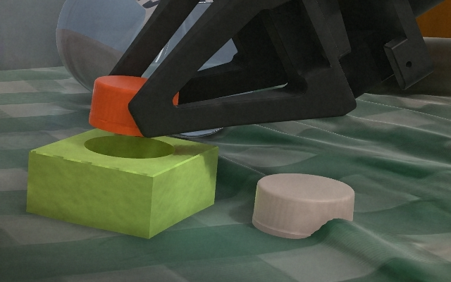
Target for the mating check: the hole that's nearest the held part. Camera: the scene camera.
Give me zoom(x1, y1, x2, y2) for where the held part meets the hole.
zoom(30, 30, 190, 190)
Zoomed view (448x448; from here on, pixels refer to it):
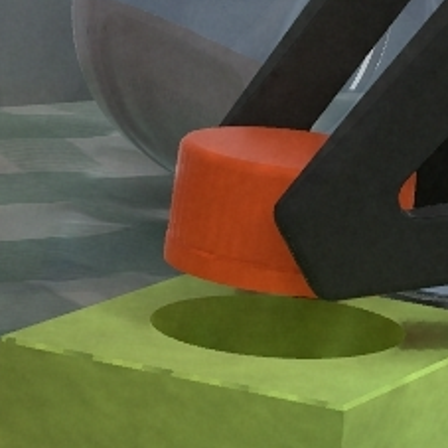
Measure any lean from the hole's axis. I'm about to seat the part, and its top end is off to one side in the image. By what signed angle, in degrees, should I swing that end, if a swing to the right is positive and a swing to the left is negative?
-2.8°
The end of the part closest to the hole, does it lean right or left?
It leans left.
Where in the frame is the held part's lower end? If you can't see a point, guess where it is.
(285, 268)
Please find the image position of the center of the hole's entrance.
(278, 325)
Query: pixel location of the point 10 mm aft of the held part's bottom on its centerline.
(293, 196)
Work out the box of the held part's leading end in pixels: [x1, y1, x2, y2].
[163, 239, 406, 297]
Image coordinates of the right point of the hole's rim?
(405, 334)
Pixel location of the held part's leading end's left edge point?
(163, 254)
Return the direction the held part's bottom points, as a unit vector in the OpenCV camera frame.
[-0.13, 0.97, 0.22]
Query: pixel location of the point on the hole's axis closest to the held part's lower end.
(282, 267)
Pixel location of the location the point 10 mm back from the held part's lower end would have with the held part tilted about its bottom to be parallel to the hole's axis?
(290, 195)
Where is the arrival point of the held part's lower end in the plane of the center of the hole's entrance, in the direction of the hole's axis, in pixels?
(281, 326)
